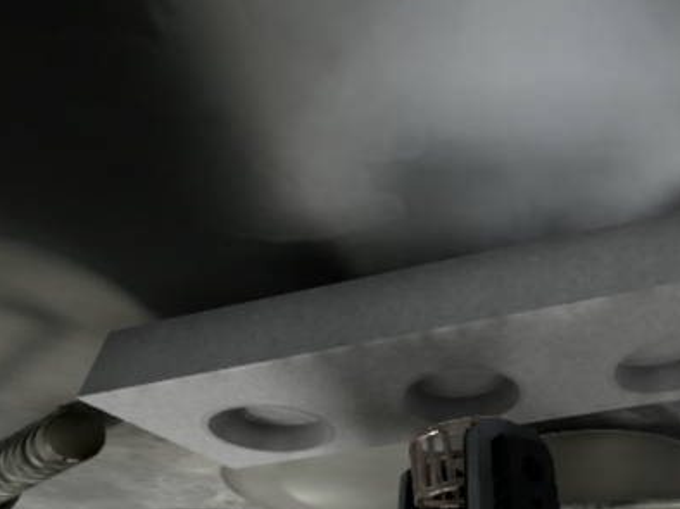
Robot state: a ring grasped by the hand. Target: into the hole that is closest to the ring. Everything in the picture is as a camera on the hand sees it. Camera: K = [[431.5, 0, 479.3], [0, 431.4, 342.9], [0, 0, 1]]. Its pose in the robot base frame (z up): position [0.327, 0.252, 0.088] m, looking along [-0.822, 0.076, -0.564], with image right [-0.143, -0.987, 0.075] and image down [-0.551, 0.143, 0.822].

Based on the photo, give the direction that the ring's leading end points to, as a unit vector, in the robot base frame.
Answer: [0.11, 0.09, -0.99]

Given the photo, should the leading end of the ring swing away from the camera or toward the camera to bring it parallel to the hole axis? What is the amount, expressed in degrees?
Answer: Away, 5°

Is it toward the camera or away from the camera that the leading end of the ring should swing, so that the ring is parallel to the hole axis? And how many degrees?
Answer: Away, 5°

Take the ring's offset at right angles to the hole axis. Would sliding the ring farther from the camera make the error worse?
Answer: Yes

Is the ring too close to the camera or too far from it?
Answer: Too far

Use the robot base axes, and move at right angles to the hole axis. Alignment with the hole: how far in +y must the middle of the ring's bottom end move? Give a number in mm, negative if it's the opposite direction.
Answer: -0.8

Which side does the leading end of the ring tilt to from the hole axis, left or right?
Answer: Left

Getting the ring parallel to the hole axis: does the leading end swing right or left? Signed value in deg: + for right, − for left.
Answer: 6
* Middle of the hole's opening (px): [461, 399]
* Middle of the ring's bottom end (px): [462, 436]
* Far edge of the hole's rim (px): [463, 423]
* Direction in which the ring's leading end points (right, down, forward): [-0.18, -0.86, 0.48]
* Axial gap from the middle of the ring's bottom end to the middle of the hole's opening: 11.6 mm
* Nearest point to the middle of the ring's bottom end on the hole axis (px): [463, 433]
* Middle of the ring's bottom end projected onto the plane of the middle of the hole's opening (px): [460, 402]
